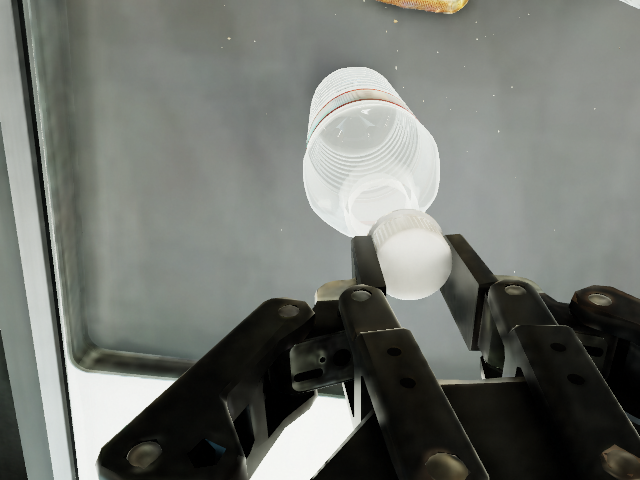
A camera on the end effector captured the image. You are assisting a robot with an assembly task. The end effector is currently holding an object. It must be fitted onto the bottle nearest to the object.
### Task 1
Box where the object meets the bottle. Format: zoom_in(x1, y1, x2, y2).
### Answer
zoom_in(290, 140, 470, 320)
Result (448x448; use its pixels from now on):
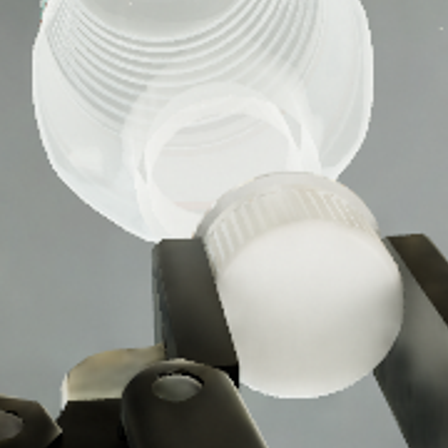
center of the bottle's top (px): (225, 185)
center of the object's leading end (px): (282, 262)
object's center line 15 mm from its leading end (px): (305, 310)
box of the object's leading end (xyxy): [184, 169, 381, 349]
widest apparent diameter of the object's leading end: 200 px
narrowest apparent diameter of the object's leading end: 176 px
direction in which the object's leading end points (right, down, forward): [-0.04, -0.40, 0.91]
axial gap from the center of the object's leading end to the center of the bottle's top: 9 mm
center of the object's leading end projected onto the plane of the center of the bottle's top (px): (274, 233)

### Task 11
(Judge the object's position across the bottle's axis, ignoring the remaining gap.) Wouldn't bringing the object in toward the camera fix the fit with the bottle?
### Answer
Yes

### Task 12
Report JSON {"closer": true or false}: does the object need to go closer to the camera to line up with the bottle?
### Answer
{"closer": true}

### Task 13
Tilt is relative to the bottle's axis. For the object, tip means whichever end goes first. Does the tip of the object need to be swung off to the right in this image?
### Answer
Yes.

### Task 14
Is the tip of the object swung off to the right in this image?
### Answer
No.
